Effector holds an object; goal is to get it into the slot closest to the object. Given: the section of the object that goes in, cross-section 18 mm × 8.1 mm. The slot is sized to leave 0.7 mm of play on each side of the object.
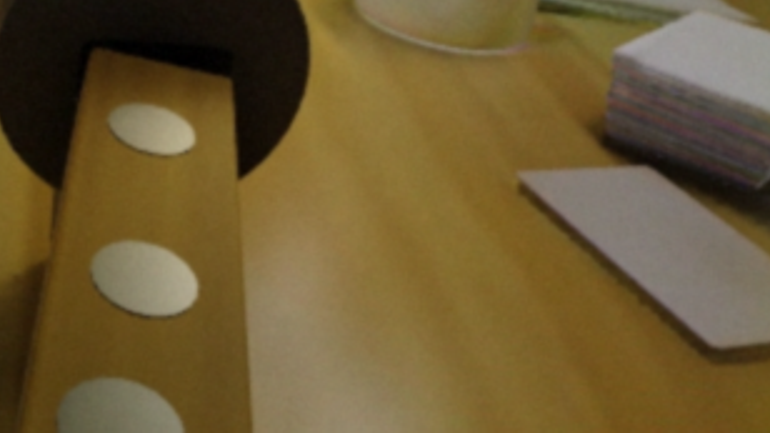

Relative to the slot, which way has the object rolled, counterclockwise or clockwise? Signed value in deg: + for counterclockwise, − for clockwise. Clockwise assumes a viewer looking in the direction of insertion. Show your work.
Across its leading end, its midline runs from [85, 70] to [226, 103]
Matched to the slot, that would run from [84, 76] to [227, 97]
So it's rolled about 5° clockwise
Answer: -5
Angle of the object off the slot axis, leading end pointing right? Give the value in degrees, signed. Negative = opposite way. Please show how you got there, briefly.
Leading end at [156, 86]
50 mm back along its center line: [134, 379]
If it were straight, that would be at [253, 364]
The difference has a component of 117.4 px left
At about 12.0 px/mm, that's 117.4 / 12.0 = 9.8 mm
Its rear end leans asin(9.8 / 50) = 11° that way, so its leading end points right
Answer: +11
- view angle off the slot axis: 29°
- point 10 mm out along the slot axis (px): [168, 114]
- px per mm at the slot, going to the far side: 7.0
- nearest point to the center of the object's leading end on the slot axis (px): [157, 84]
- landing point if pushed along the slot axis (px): [153, 78]
